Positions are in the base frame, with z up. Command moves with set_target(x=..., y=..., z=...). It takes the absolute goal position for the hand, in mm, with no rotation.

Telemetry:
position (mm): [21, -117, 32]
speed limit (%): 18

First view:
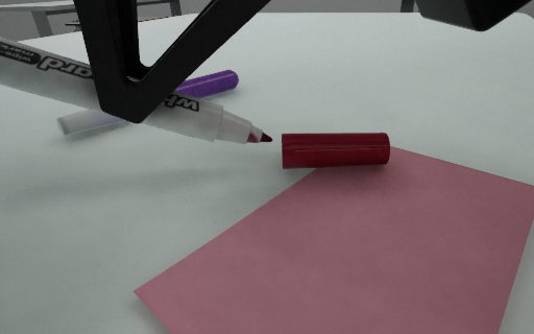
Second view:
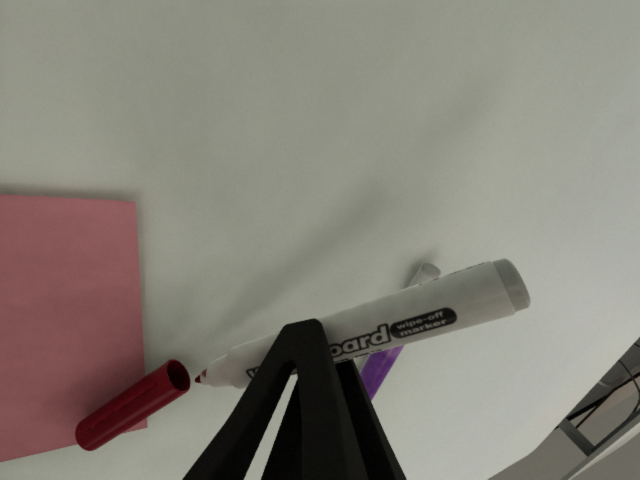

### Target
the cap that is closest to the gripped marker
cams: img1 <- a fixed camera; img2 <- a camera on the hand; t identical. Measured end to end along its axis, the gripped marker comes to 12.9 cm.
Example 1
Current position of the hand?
[21, -117, 32]
